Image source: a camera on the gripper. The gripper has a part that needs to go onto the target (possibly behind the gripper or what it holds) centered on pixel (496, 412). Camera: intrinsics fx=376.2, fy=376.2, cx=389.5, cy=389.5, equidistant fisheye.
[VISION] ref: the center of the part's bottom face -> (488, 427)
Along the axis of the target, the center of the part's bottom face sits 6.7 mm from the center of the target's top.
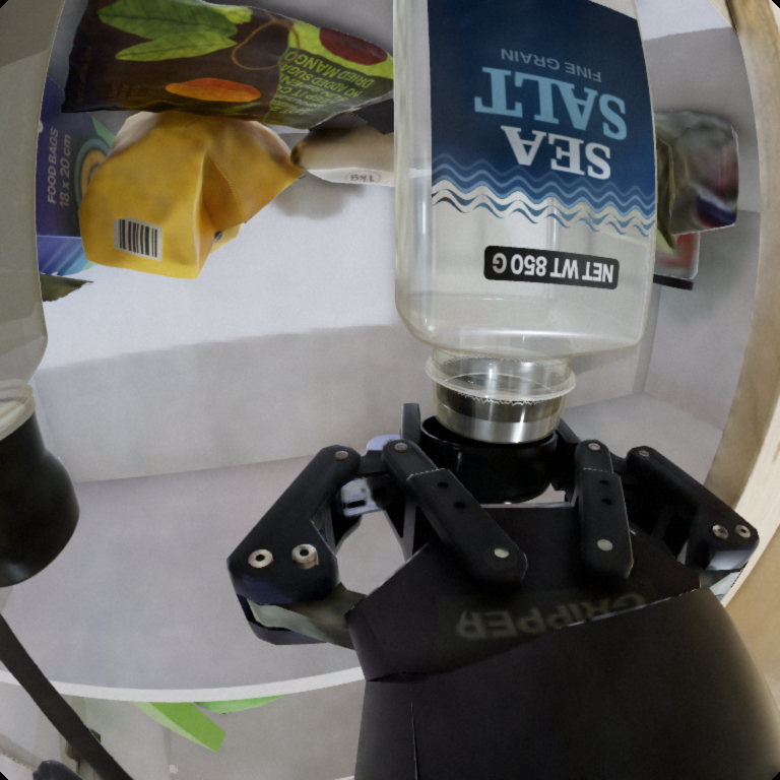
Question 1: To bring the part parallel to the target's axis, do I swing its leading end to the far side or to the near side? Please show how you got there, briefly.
Leading end at (488, 427)
20 mm back along its center line: (483, 474)
If it were straight, that would be at (482, 469)
The difference has a component of 5.1 px to the near side
At about 1.35 px/mm, that's 5.1 / 1.35 = 3.8 mm
Its tail end leans asin(3.8 / 20) = 11° that way, so its leading end points to the far side
=> Near side

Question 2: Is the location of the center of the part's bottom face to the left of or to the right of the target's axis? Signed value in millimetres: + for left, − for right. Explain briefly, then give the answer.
Leading end at (488, 427), target at (496, 412)
Gap along the axis ≈ 6.7 mm
Pushed straight on, it lands at (489, 411)
Its miss has a component of 6.5 px left
Scale that way ≈ 2.6 px/mm
Offset = 6.5 / 2.6 = 2.5 mm
=> 2.5

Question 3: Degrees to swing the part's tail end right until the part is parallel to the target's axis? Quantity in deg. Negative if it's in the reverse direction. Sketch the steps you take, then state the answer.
Leading end at (488, 427)
20 mm back along its center line: (483, 474)
If it were straight, that would be at (482, 469)
The difference has a component of 1.7 px right
At about 2.42 px/mm, that's 1.7 / 2.42 = 0.7 mm
Its tail end leans asin(0.7 / 20) = 2° that way, so its leading end points left
=> -2

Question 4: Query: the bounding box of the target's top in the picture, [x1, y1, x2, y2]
[433, 388, 558, 444]

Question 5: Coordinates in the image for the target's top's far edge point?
(498, 389)

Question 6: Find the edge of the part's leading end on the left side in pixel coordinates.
(419, 421)

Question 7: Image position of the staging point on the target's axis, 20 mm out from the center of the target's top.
(490, 457)

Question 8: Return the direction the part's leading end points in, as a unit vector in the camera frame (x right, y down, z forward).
[0.02, -0.98, -0.19]
